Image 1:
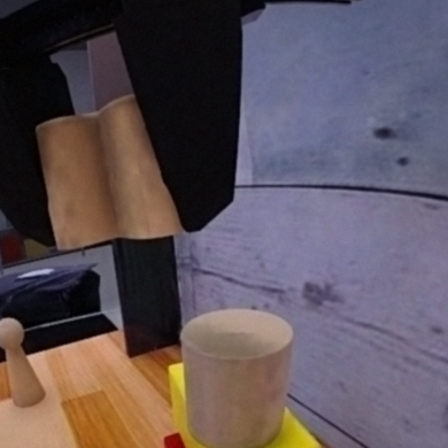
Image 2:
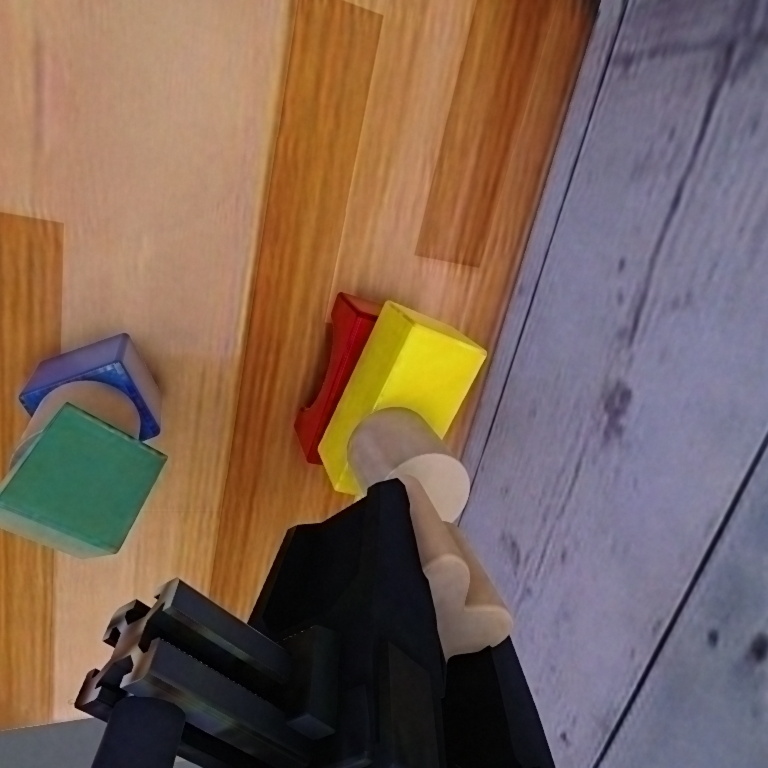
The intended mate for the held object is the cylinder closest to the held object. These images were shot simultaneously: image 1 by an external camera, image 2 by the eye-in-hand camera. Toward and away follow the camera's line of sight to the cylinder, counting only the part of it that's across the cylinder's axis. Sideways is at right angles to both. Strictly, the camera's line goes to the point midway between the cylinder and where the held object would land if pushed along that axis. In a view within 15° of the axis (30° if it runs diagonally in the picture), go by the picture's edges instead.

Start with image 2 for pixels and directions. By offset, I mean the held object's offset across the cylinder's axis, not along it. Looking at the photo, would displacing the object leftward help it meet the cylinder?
No
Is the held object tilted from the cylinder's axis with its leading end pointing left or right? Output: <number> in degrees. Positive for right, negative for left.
3
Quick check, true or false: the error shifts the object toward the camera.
True
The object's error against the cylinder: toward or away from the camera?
Toward
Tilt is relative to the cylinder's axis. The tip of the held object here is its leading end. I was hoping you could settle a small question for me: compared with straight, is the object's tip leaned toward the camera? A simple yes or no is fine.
No
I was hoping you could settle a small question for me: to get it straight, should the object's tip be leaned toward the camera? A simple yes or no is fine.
Yes
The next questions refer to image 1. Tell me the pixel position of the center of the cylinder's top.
x=237, y=329
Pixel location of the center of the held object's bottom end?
x=132, y=230
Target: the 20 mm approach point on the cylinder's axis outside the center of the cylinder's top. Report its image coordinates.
x=235, y=249
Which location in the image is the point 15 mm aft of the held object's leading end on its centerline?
x=119, y=161
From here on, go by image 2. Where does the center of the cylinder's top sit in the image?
x=423, y=499
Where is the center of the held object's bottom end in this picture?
x=390, y=542
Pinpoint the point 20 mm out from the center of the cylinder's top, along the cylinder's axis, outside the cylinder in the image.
x=455, y=546
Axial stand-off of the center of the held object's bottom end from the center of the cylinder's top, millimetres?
27 mm
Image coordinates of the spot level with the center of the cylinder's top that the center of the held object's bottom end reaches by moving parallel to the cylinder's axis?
x=356, y=474
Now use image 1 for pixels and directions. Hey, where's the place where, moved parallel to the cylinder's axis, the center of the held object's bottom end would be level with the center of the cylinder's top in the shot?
x=147, y=342
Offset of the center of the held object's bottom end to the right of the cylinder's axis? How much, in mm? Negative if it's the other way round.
-22
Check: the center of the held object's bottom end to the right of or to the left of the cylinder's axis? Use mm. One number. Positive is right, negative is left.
-22
